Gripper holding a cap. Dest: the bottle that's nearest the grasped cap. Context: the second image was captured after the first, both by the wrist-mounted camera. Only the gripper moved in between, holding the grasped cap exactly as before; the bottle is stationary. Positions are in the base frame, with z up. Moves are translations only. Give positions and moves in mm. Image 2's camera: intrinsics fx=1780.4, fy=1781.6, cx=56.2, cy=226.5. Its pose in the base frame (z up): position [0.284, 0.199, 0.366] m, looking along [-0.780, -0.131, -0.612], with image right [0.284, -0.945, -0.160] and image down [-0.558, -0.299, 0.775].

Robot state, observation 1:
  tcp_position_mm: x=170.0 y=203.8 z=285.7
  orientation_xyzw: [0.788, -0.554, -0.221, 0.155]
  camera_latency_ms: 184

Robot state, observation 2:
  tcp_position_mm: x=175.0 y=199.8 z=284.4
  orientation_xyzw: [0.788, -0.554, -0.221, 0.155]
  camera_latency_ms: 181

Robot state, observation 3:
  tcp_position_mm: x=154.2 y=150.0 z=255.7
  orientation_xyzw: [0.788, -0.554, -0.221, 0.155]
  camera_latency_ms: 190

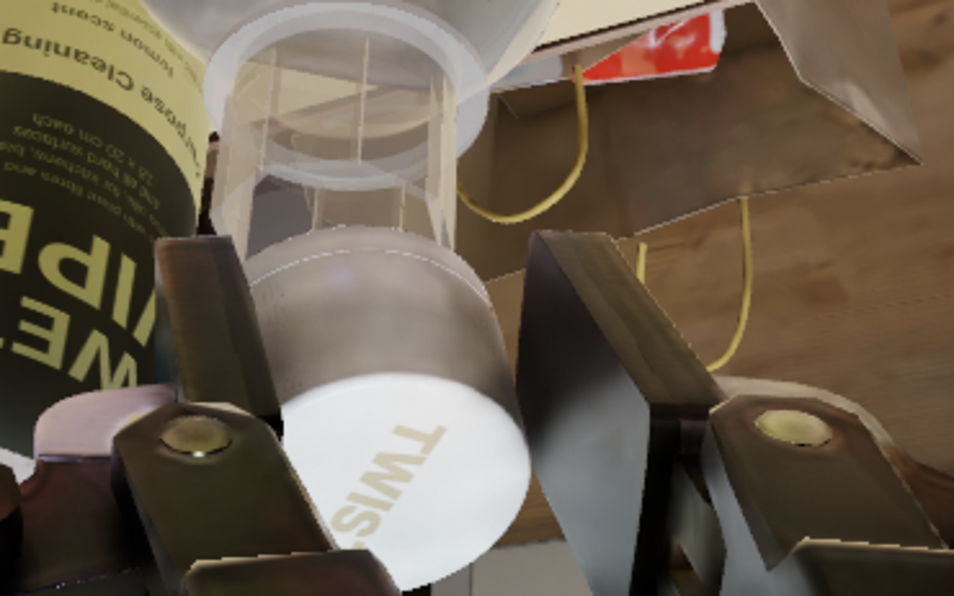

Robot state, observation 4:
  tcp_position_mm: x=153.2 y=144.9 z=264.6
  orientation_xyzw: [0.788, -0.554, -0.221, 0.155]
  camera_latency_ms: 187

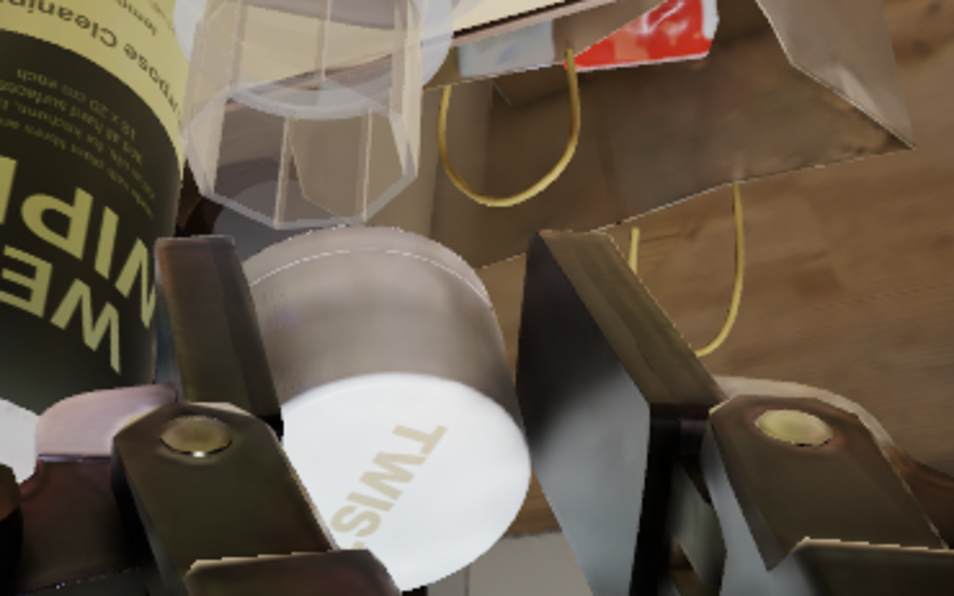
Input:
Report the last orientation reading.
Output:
[0.788, -0.554, -0.221, 0.155]

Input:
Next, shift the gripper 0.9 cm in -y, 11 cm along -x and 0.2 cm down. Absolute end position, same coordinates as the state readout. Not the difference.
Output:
x=43.2 y=135.9 z=262.6
